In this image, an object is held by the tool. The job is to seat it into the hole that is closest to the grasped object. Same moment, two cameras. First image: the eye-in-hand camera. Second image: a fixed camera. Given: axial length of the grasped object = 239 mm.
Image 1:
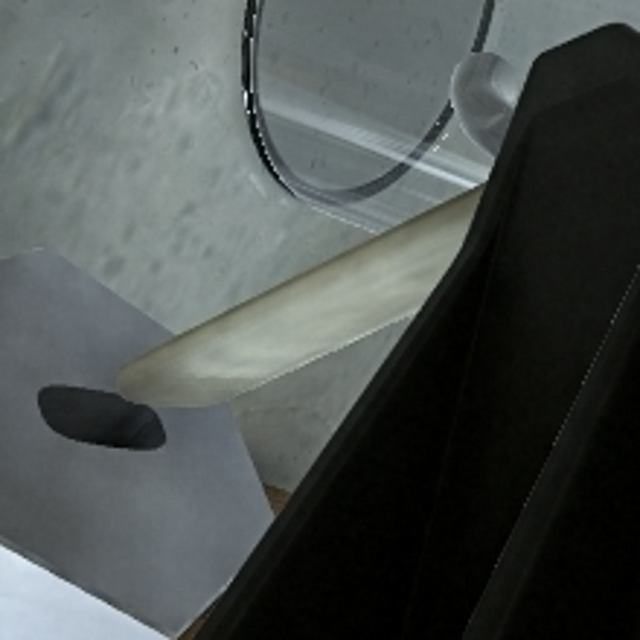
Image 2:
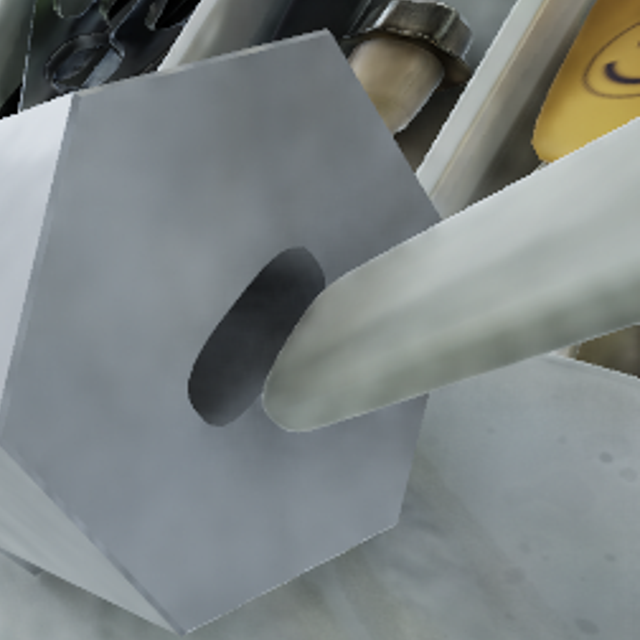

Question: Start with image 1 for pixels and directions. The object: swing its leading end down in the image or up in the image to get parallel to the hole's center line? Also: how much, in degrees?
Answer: Down, 11°
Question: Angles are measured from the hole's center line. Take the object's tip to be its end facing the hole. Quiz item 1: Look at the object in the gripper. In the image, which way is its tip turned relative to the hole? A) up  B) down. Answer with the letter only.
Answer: A
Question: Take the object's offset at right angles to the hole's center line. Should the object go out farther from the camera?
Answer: No
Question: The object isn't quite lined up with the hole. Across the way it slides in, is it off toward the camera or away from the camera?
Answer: away
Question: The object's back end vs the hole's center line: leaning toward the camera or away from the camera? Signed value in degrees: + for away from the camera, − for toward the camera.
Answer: -21
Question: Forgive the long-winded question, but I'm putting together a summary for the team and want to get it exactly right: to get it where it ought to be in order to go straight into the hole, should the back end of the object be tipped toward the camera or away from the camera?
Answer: Away
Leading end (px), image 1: (162, 389)
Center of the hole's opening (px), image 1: (104, 418)
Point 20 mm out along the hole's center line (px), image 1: (208, 322)
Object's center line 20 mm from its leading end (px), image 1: (260, 341)
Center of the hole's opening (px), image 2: (258, 335)
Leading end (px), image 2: (303, 360)
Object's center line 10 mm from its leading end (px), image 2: (391, 322)
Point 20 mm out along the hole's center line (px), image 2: (468, 343)
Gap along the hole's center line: 7.5 mm
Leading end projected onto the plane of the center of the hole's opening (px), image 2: (237, 356)
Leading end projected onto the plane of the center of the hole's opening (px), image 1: (124, 424)
